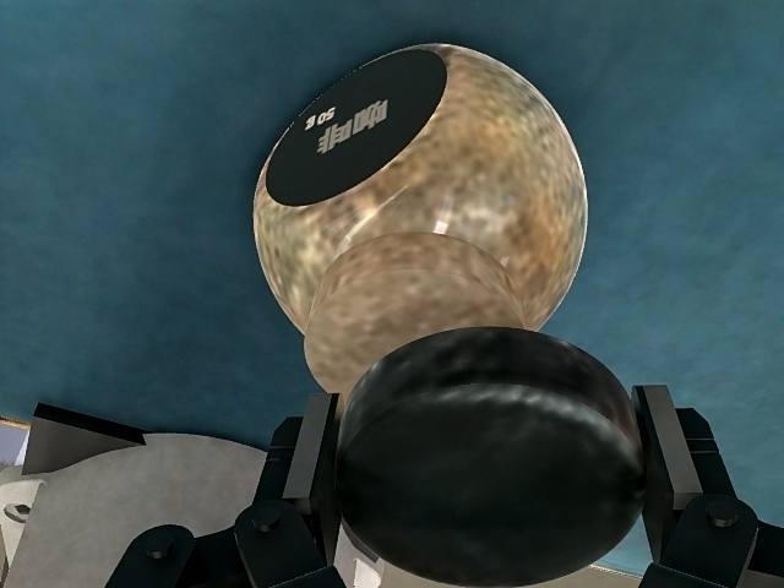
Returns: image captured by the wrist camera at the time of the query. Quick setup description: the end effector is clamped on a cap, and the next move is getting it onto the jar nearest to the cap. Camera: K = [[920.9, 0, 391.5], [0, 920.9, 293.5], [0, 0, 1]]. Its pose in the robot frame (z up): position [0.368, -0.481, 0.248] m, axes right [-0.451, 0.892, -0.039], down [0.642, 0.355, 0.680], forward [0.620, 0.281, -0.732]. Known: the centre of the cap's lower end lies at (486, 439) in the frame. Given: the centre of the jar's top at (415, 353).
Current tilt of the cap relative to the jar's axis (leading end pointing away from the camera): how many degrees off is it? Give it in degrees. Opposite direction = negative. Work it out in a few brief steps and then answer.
If it were straight, the cap would be seen about 52° from end-on
It's seen about 46° from end-on
Its rear end leans 52 - 46 = 6° closer to the camera, so its leading end points farther from the camera
Final answer: 6
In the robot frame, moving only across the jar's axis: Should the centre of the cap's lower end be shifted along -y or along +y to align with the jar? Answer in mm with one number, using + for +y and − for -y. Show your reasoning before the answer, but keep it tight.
Move right ≈ -16.2 mm, along [-0.49, 0.87, 0.00]
Move farther from the camera ≈ 0.4 mm, along [0.87, 0.49, 0.00]
y: -16.2 × 0.87 + 0.4 × 0.49 = -13.9 mm
Final answer: -13.9
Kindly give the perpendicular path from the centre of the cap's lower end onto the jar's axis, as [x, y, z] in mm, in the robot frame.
[8.3, -13.9, 0.0]
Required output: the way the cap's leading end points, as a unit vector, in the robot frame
[0.08, 0.06, -1.00]
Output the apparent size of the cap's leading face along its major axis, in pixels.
296
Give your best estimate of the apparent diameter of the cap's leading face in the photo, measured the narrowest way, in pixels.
207
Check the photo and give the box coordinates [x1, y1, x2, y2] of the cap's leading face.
[341, 325, 637, 533]
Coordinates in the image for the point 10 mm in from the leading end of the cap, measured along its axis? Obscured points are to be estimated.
(487, 473)
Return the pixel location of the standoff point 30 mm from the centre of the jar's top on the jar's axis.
(412, 453)
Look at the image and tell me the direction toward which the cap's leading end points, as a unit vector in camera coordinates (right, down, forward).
[0.06, -0.60, 0.79]
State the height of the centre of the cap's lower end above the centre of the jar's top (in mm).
26.4
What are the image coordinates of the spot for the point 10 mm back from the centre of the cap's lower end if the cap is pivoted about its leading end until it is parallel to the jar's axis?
(488, 476)
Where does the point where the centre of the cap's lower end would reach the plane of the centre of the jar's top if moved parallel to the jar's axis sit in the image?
(482, 352)
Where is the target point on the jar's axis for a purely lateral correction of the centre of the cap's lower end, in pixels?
(412, 440)
